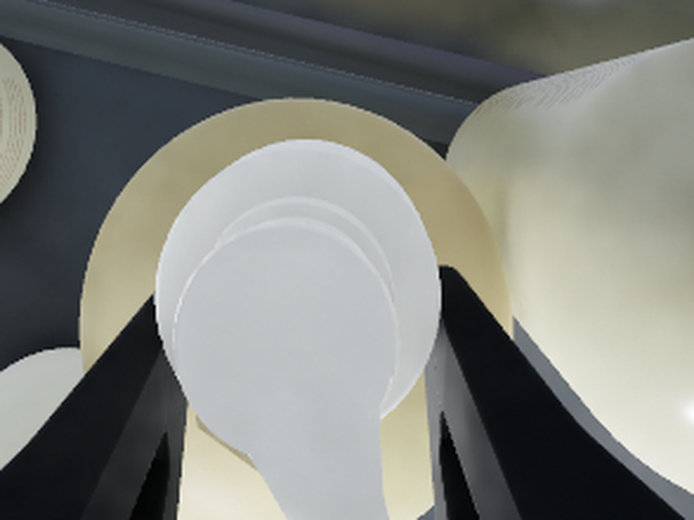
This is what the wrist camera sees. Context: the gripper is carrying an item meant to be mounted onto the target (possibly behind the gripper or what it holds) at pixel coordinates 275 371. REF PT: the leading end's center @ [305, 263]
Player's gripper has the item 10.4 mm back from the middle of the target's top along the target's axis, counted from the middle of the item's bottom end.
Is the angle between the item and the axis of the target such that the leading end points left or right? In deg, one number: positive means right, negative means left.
-1
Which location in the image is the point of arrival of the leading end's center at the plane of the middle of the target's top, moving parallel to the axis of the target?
[310, 252]
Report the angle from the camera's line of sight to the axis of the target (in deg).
14
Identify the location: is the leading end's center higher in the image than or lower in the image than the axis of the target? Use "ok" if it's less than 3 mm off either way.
higher
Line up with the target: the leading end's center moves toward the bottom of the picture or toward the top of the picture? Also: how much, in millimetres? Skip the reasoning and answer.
14.8 mm down
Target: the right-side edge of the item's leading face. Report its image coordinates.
[428, 264]
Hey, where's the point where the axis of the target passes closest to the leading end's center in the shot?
[267, 394]
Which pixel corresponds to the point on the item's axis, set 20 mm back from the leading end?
[297, 295]
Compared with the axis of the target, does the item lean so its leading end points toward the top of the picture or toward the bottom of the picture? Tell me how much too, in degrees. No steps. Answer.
1 degree up
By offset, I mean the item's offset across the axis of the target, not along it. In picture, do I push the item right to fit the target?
No
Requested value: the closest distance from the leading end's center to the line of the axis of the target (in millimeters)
15.4
